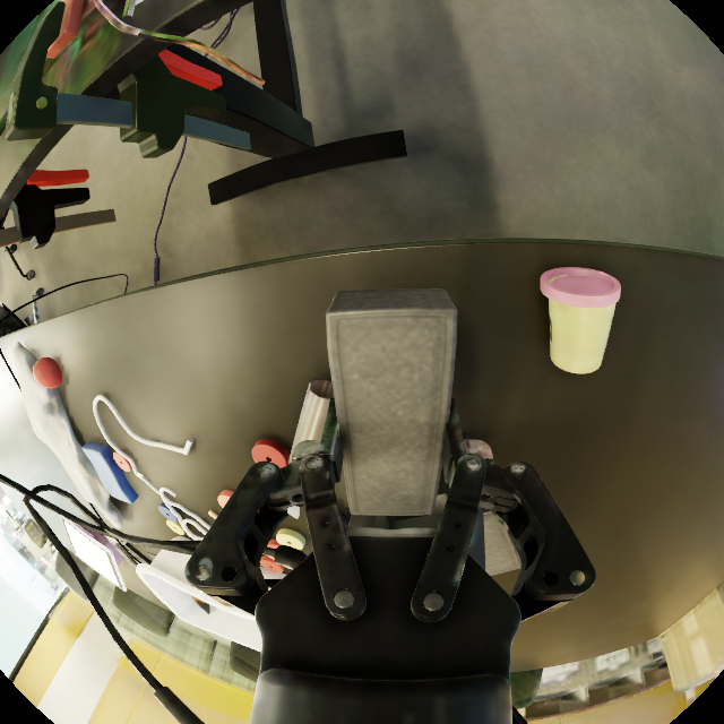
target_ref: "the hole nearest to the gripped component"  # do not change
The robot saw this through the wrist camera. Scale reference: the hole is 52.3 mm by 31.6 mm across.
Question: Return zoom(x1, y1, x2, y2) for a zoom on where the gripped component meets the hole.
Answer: zoom(160, 200, 510, 550)
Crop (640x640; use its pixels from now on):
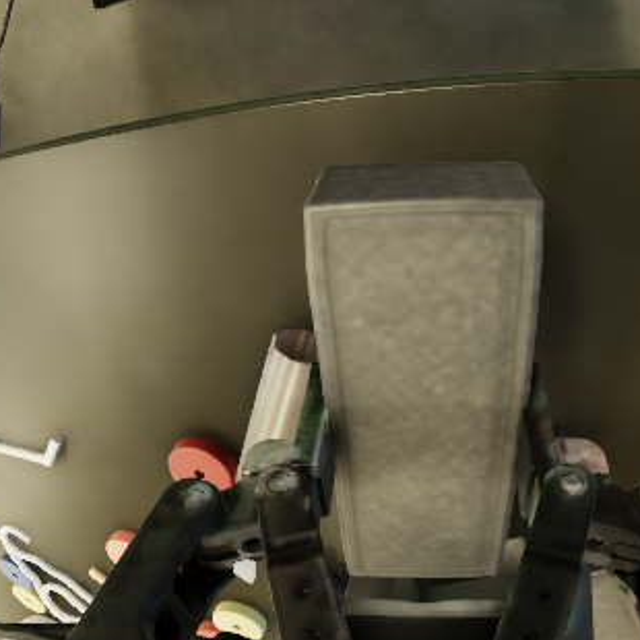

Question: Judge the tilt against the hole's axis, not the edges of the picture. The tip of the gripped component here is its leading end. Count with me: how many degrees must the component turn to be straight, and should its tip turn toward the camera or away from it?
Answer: 15.1 degrees, toward the camera.

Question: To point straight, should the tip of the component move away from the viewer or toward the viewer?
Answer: toward

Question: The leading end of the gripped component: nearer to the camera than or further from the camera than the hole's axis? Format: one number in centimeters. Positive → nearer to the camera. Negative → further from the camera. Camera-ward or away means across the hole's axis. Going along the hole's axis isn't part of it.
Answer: -0.10

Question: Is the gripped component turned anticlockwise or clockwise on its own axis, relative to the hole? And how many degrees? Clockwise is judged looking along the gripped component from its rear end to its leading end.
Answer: anticlockwise, 7.8°

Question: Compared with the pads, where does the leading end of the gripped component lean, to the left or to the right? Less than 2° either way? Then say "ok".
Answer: ok

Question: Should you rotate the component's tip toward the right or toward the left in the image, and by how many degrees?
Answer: Toward the right, 19.8°

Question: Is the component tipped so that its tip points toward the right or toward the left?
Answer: Its tip points toward the left.

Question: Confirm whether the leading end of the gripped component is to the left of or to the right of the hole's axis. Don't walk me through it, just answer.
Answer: left

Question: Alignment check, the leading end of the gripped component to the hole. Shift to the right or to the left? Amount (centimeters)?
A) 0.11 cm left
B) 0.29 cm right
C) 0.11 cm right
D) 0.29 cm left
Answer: B

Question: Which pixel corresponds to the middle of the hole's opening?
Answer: [456, 581]

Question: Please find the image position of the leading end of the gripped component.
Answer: [423, 545]

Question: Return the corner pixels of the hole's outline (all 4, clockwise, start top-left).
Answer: [400, 559], [526, 535], [523, 605], [384, 624]

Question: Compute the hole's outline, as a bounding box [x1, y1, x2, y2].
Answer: [384, 535, 526, 624]

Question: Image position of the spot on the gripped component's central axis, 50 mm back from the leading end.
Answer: [424, 439]

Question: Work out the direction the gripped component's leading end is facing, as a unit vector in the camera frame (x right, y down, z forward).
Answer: [0.05, 0.88, 0.47]

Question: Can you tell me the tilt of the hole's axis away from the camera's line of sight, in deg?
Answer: 43.7°

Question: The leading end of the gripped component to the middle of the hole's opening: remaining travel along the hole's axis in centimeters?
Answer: 2.29 cm

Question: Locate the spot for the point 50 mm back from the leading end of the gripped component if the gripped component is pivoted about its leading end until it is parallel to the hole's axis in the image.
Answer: [355, 440]

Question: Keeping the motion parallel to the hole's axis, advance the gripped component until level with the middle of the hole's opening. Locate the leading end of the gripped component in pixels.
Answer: [448, 583]
